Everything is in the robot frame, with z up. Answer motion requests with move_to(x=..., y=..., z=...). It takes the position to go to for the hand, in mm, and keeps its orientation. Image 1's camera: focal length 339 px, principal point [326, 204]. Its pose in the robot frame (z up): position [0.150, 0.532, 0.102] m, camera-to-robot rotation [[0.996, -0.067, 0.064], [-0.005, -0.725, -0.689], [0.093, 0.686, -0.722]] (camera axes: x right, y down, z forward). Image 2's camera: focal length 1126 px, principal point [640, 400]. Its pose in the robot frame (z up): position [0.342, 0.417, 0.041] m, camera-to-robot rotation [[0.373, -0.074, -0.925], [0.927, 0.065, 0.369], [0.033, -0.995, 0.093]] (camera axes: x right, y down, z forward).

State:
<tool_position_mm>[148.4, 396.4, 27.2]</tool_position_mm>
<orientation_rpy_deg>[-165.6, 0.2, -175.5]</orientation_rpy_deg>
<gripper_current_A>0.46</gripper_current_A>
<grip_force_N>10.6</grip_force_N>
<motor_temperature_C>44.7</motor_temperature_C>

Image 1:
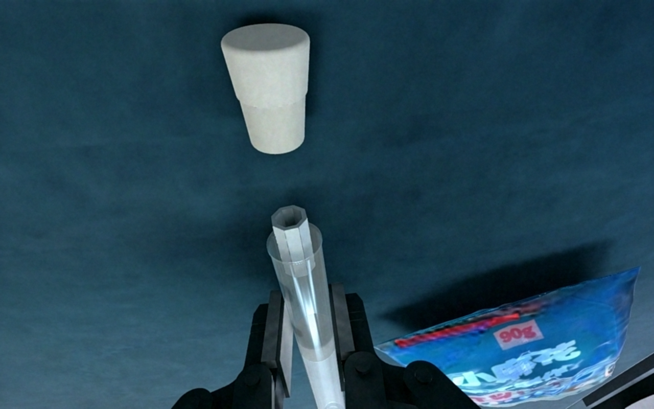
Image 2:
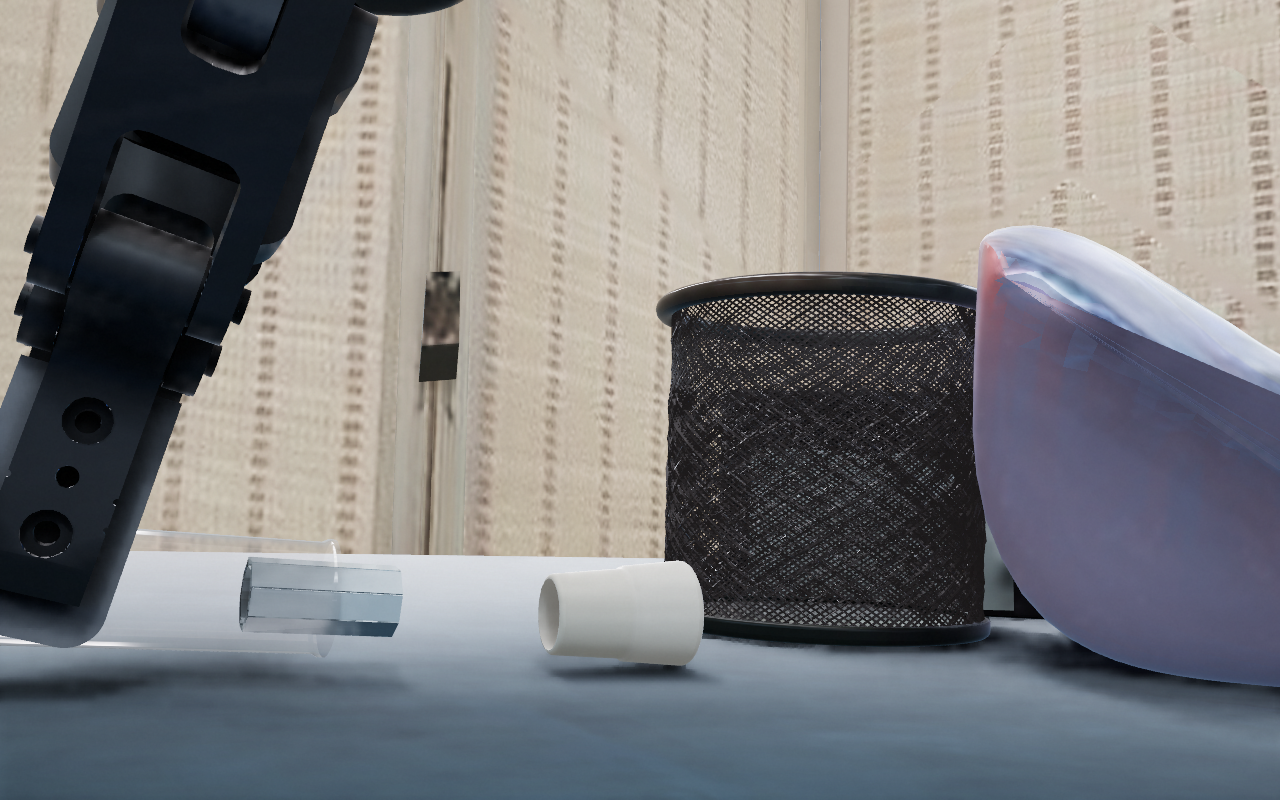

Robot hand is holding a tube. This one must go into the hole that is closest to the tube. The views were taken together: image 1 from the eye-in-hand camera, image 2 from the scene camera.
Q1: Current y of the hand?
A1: 396.4
